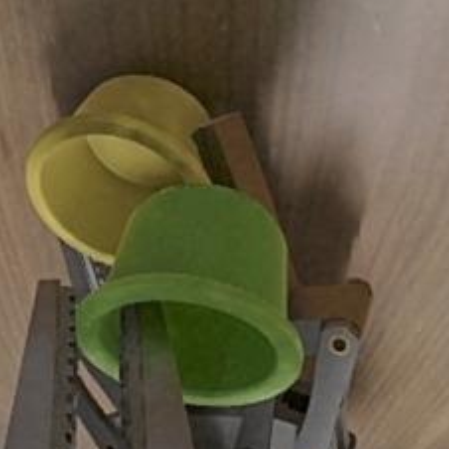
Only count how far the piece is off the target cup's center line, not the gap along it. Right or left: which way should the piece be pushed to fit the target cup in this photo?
It should be pushed to the left.

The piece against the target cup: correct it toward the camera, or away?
away

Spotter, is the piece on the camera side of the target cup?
Yes

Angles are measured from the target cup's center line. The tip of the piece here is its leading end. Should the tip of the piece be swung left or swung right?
It should be swung right.

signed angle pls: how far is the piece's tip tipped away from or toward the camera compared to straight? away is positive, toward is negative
-2.7°

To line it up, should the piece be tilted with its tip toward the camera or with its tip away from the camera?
Tilt it 2.7° with its tip away from the camera.
